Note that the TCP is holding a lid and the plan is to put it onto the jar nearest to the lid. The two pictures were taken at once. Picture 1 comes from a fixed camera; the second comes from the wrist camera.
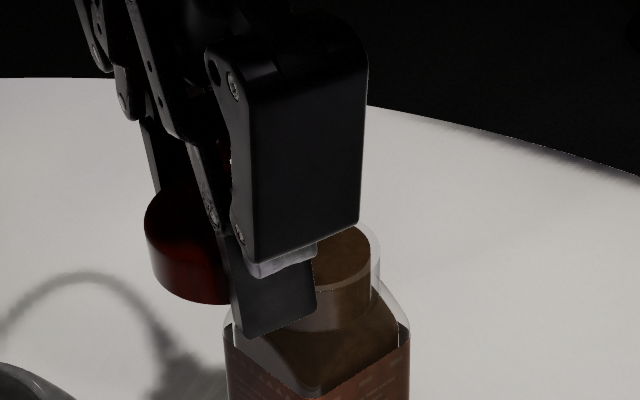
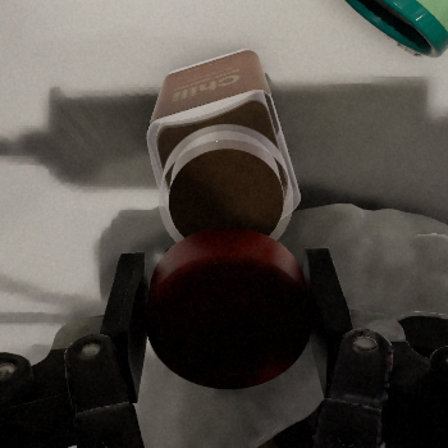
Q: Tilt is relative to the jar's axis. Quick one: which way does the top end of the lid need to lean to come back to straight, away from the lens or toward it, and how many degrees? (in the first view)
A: Away from the lens, 2°

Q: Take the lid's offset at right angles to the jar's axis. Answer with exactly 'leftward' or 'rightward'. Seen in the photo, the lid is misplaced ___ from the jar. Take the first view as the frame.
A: leftward

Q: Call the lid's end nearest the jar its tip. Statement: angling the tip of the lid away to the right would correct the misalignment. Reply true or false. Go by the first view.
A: false

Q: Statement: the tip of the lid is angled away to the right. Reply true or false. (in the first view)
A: true

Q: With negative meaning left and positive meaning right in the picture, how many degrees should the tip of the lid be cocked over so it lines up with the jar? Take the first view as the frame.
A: -4°

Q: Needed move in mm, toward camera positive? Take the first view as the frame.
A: -9 mm
